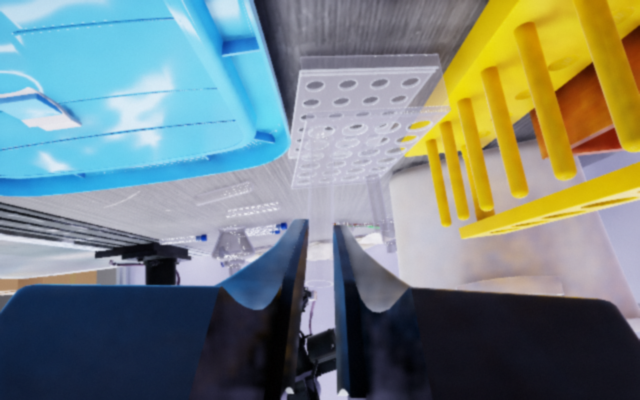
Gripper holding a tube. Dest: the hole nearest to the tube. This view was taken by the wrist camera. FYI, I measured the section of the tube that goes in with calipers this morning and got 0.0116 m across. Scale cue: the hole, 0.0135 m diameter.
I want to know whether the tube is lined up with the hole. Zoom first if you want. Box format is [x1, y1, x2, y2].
[260, 90, 390, 220]
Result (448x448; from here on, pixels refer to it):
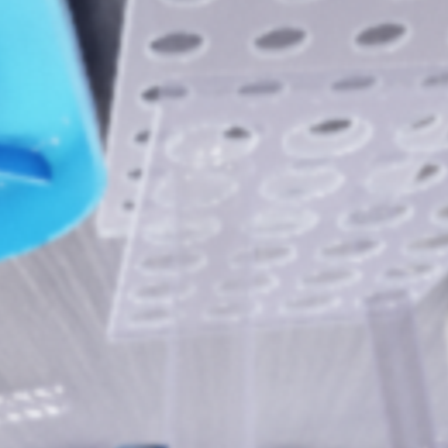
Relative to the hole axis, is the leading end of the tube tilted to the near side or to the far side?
Far side
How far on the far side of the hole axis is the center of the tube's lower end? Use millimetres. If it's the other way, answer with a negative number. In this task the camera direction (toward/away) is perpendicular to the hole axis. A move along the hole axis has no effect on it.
-6.0
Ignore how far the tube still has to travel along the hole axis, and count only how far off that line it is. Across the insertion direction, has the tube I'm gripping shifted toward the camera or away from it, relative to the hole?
It has shifted toward the camera.
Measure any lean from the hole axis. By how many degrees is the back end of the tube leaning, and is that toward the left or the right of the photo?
7°, toward the left.
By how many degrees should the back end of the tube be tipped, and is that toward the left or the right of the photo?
7°, toward the right.
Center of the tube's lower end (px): (215, 147)
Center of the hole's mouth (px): (211, 145)
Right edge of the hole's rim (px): (255, 139)
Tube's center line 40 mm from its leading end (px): (210, 384)
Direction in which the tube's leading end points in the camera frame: [0.02, -0.88, 0.47]
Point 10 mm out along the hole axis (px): (219, 206)
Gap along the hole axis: 3.0 mm
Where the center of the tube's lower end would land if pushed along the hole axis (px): (213, 129)
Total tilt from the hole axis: 17 degrees
